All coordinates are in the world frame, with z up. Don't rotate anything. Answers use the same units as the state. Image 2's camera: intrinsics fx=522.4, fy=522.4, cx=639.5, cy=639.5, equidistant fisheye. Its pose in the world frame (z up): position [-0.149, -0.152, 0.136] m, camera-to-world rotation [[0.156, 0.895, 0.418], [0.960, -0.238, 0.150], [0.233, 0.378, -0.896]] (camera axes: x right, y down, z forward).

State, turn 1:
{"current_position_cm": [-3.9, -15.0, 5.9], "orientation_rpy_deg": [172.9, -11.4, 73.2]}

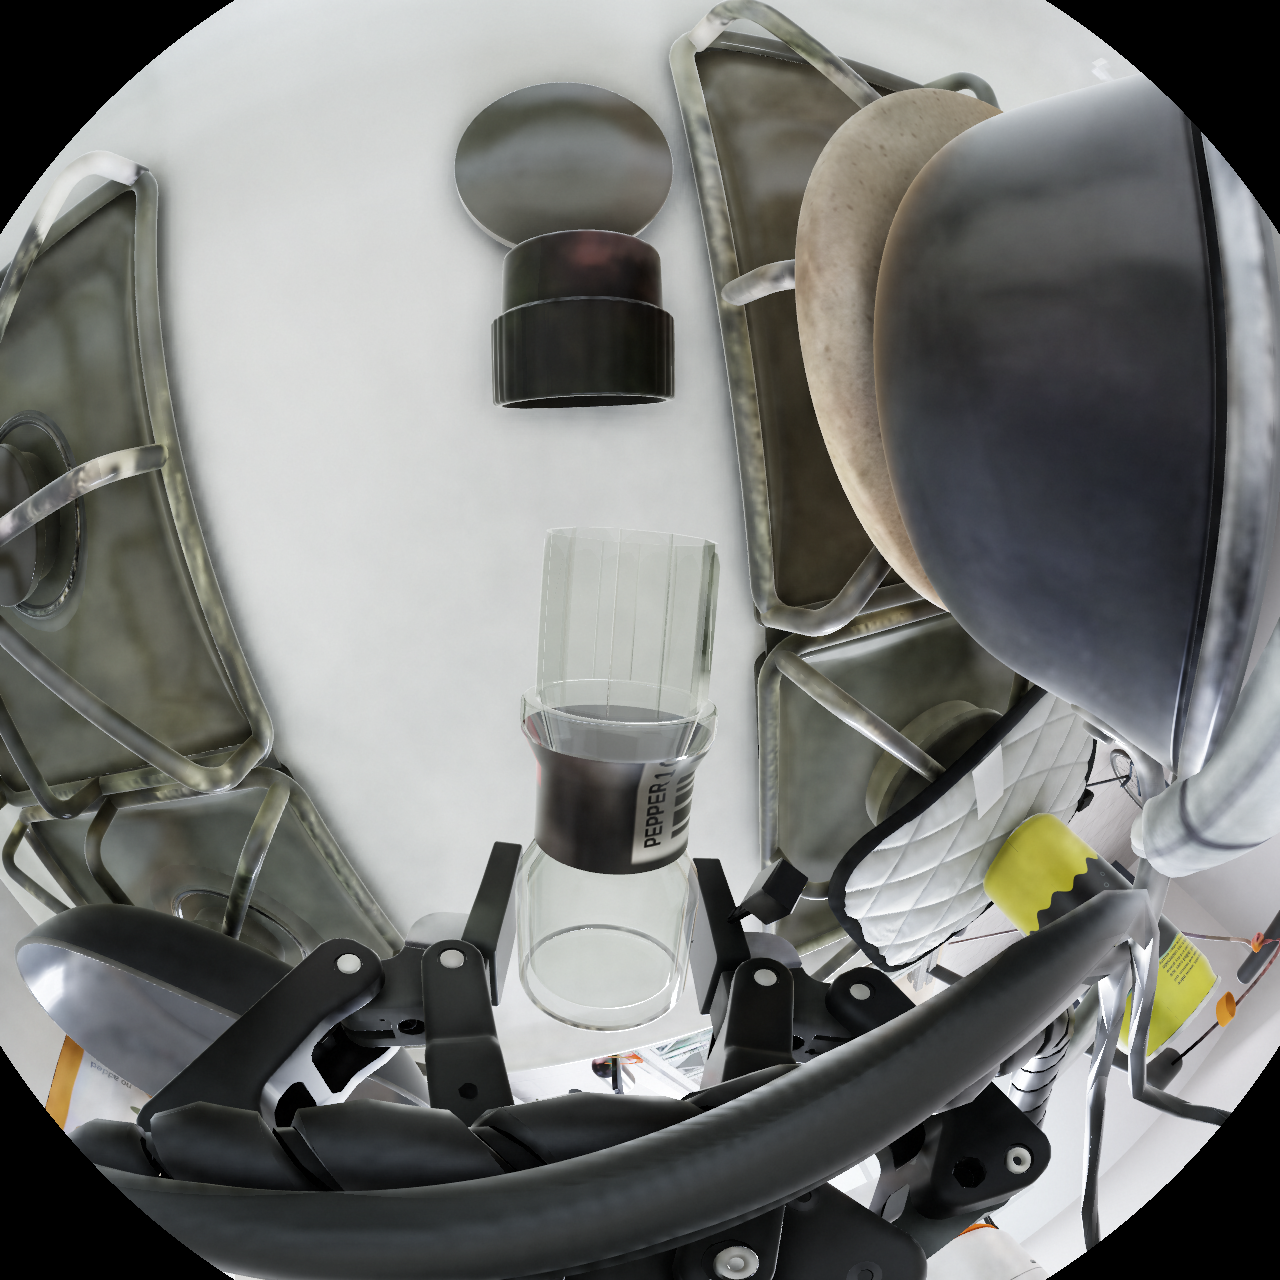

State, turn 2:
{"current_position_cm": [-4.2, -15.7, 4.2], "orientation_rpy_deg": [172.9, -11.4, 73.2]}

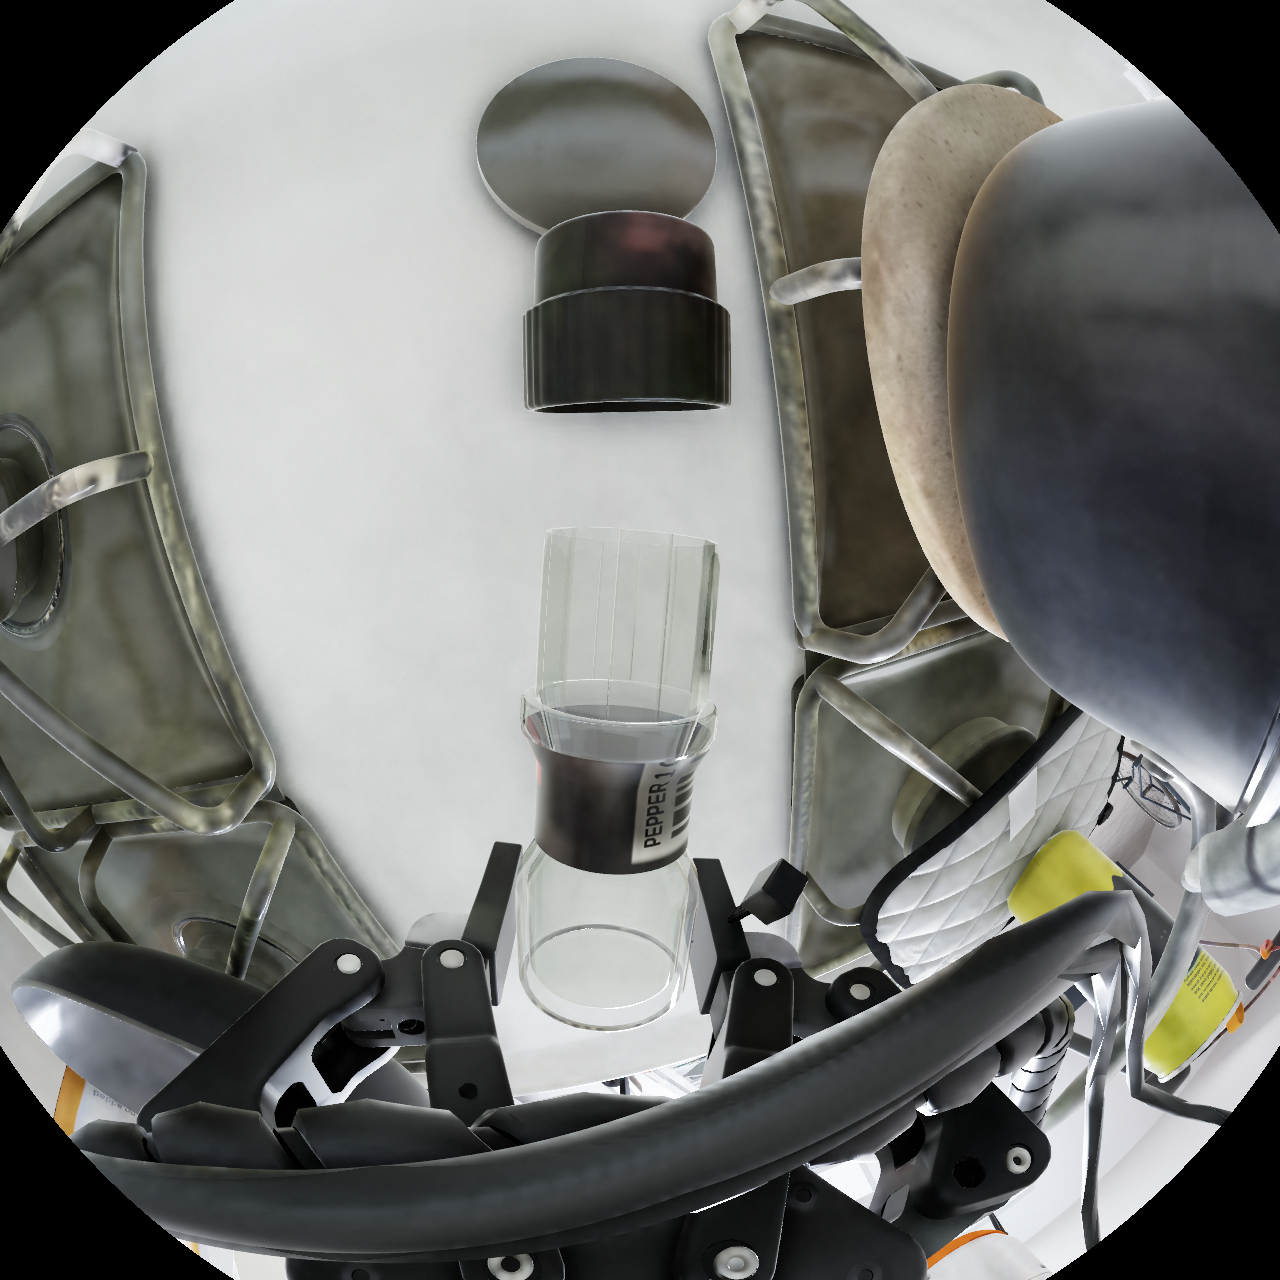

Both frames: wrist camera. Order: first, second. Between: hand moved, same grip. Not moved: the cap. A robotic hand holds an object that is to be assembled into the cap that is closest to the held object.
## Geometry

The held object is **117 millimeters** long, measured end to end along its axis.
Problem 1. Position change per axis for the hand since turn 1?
[-0.3, -0.7, -1.7]
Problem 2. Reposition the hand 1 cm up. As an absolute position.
[-4.2, -15.7, 5.2]
